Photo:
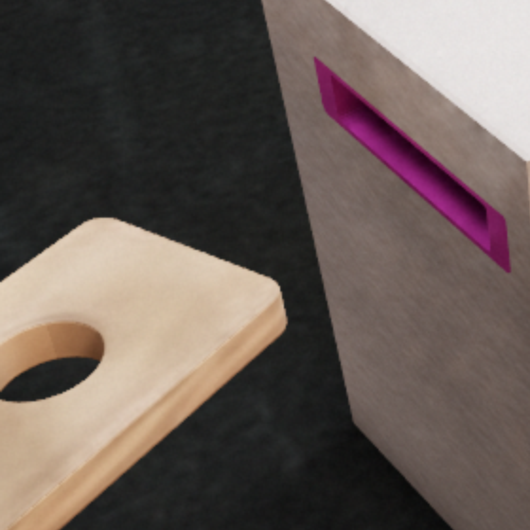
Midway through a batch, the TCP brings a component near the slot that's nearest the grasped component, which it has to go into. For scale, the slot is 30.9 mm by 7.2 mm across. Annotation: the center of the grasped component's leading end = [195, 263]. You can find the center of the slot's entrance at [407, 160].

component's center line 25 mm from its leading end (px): [19, 403]
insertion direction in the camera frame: [0.76, -0.45, 0.46]
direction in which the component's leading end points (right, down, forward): [0.51, -0.51, 0.69]
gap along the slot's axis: 0.0258 m
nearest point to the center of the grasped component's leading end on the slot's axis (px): [209, 268]
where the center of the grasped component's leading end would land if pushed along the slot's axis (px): [390, 159]
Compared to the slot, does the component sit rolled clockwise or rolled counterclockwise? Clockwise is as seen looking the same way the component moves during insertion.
counterclockwise
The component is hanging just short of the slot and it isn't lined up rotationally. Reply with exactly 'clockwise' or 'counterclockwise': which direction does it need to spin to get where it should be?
clockwise
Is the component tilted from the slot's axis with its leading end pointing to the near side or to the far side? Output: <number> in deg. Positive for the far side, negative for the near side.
18
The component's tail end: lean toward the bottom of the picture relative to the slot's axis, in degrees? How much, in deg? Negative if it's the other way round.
9
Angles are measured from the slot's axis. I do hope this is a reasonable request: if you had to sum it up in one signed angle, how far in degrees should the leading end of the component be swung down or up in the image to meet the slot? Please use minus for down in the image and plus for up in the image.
-9°
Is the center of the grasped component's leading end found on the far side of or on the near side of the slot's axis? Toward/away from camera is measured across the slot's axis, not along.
far side
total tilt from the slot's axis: 20°
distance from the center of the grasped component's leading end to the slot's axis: 0.0047 m
